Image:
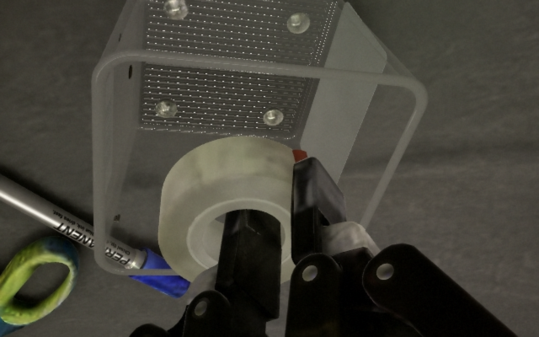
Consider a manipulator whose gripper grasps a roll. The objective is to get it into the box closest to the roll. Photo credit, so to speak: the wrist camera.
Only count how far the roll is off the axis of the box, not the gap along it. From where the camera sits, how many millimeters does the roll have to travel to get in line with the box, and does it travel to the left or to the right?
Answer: 1.9 mm, to the right
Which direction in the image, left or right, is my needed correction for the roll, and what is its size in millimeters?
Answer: Right, 1.9 mm
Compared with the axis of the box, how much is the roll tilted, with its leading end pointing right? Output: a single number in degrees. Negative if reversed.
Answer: +2
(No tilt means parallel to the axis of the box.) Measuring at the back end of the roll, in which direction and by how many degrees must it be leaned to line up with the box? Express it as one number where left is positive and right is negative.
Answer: -2°
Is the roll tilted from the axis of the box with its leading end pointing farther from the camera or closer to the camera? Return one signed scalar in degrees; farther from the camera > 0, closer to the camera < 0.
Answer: +5
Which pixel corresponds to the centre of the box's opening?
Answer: (247, 189)
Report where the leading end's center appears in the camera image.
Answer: (243, 196)
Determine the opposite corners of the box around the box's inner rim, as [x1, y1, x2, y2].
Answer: [103, 58, 426, 272]
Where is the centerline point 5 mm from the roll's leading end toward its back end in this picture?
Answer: (244, 206)
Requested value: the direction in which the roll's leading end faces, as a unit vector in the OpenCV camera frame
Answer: [-0.09, -0.63, 0.77]
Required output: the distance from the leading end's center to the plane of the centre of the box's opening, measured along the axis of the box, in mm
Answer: 2.9 mm
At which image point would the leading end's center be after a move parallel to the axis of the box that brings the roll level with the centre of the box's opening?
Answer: (242, 190)
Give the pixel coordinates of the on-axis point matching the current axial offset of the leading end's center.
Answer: (248, 195)
